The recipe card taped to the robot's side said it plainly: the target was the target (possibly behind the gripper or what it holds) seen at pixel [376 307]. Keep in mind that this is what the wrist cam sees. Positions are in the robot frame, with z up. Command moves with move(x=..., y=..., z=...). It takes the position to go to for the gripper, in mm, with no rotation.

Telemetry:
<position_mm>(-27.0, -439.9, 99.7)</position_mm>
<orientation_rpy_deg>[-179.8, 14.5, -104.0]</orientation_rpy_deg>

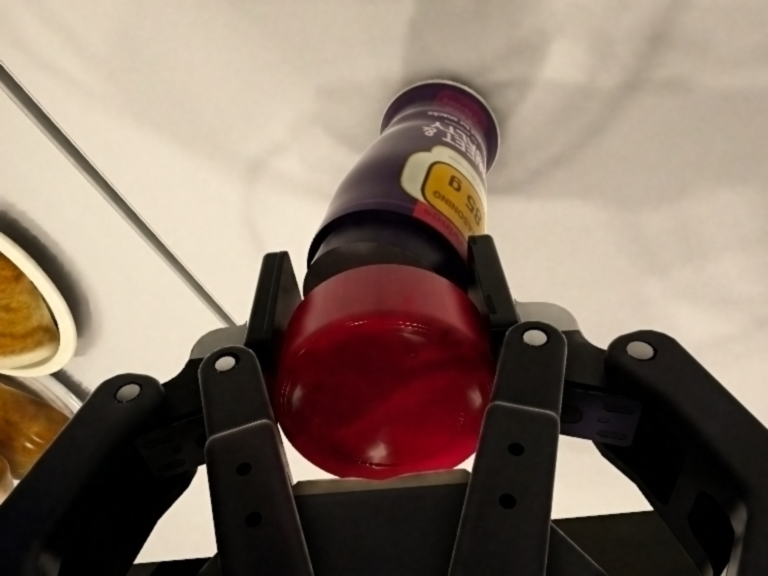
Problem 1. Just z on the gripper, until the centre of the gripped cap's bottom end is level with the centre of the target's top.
move(x=-27.0, y=-439.9, z=84.1)

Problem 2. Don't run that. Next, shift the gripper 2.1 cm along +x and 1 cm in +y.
move(x=-6.0, y=-429.9, z=99.7)
